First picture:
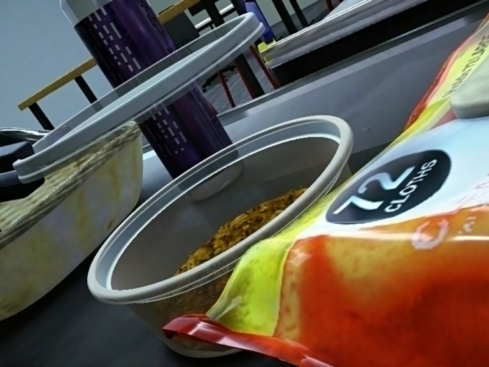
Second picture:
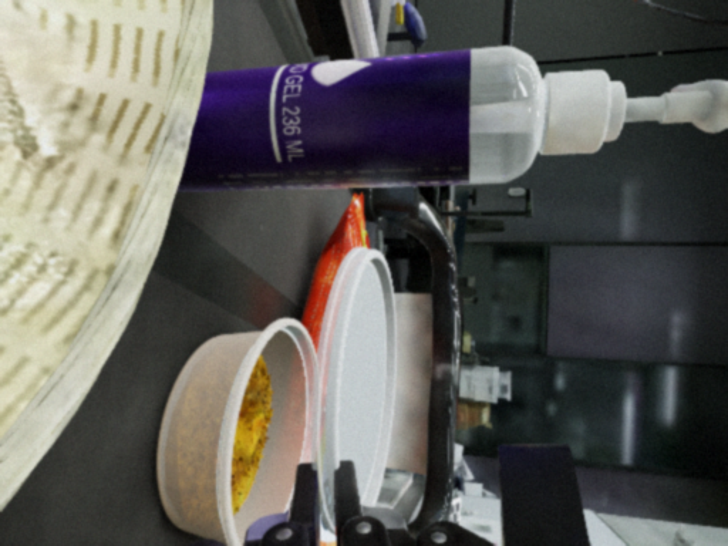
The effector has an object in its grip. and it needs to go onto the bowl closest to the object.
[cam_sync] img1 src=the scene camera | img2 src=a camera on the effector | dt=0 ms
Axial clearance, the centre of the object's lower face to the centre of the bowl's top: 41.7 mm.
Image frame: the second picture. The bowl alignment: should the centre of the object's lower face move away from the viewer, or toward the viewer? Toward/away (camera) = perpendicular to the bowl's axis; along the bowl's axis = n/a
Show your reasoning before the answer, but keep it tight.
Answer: The second picture: leading end at [357, 381], bowl at [285, 434]
The first picture: leading end at [143, 100], bowl at [213, 194]
Let g be the gap along the axis, d the offset away from the second picture's camera, and s the offset downward in the second picture
s ≈ -26.9 mm
In the second picture it looks 29.0 mm out along the axis: 0.93 g + 0.36 d + 0.02 s = 29.0
In the first picture it looks -3.8 mm across the axis (right is positive): 0.78 d - 0.63 s = -3.8
Solving: g = 42.1 mm, d = -26.6 mm
Answer: away

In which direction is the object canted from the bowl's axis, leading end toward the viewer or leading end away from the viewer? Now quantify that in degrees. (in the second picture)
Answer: 0°

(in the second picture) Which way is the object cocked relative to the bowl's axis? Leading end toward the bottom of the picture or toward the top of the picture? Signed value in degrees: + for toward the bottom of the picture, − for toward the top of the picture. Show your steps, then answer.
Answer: Leading end at [357, 381]
10 mm back along its center line: [378, 383]
If it were straight, that would be at [378, 383]
The difference has a component of 0.2 px toward the bottom of the picture
At about 2.28 px/mm, that's 0.2 / 2.28 = 0.1 mm
Its rear end leans asin(0.1 / 10) = 1° that way, so its leading end points toward the top of the picture
Answer: -1

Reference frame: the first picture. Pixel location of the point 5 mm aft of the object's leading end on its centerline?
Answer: [137, 91]

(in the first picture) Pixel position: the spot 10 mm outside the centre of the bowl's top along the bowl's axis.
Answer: [200, 173]

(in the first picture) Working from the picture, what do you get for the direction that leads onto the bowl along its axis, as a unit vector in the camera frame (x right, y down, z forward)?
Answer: [0.50, 0.81, 0.31]

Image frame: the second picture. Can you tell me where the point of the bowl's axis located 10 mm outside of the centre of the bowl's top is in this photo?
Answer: [303, 436]

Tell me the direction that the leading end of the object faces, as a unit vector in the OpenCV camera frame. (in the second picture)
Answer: [-0.97, -0.02, 0.23]

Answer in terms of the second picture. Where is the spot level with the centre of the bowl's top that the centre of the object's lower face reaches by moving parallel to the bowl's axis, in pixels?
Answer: [271, 376]

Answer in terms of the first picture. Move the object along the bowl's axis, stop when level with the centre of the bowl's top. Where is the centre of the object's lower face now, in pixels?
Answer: [193, 178]
